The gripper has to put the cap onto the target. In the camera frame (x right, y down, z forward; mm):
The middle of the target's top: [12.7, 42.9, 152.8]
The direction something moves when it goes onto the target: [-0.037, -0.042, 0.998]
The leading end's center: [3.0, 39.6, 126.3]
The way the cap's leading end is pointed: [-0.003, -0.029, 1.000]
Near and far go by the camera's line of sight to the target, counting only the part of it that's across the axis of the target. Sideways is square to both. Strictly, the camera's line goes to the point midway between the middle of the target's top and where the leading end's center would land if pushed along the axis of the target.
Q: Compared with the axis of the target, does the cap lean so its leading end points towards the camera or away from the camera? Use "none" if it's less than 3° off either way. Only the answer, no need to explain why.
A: none
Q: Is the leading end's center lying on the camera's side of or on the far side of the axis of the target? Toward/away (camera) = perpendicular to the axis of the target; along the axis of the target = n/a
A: Camera's side
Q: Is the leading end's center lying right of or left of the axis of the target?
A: Left
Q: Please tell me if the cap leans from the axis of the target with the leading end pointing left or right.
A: Right
